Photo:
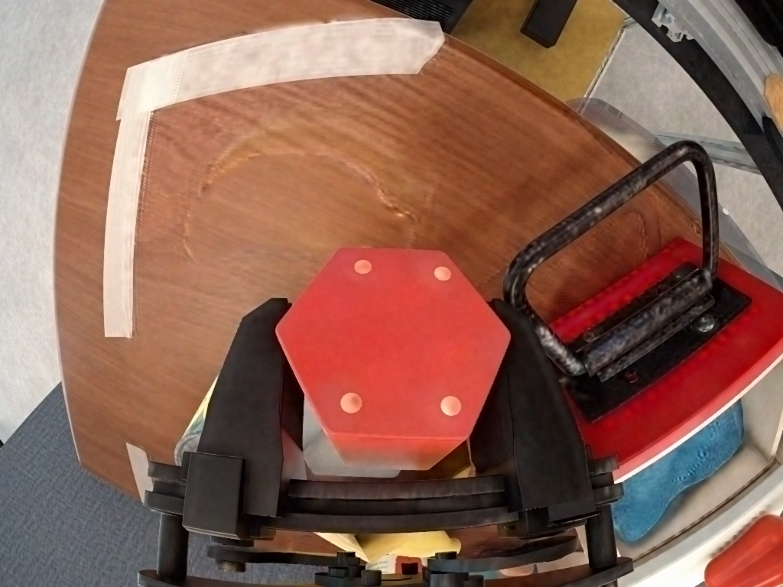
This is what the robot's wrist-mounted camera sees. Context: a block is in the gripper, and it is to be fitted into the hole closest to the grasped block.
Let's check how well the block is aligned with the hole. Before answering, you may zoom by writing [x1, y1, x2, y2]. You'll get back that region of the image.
[250, 220, 580, 550]
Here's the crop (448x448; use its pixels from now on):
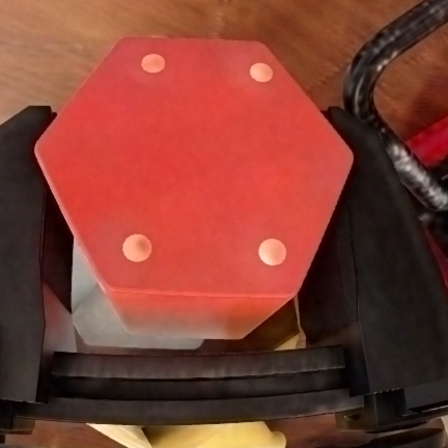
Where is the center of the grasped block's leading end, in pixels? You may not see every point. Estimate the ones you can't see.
[184, 245]
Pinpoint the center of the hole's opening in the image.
[143, 267]
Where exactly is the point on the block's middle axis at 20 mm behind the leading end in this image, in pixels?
[189, 209]
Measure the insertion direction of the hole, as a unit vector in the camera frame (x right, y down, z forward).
[0.05, 0.78, 0.62]
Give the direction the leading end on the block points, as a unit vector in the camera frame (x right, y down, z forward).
[-0.06, 0.56, 0.83]
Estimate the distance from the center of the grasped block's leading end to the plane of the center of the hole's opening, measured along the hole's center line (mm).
8.5
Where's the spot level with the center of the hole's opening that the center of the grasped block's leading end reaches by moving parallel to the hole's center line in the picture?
[186, 268]
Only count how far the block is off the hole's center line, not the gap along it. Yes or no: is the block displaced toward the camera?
Yes
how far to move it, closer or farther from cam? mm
farther, 2.0 mm
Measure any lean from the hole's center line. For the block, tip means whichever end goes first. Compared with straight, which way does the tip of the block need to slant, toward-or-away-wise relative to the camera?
Toward the camera
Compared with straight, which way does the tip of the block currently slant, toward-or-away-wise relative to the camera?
Away from the camera
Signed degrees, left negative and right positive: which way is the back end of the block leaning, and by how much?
+3°
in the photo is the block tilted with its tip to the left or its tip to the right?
left
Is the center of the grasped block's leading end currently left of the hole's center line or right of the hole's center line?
Right
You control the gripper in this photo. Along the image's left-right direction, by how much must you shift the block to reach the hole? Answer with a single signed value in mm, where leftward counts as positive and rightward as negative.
+8.8 mm
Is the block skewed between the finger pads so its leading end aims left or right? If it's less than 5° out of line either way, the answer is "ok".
ok
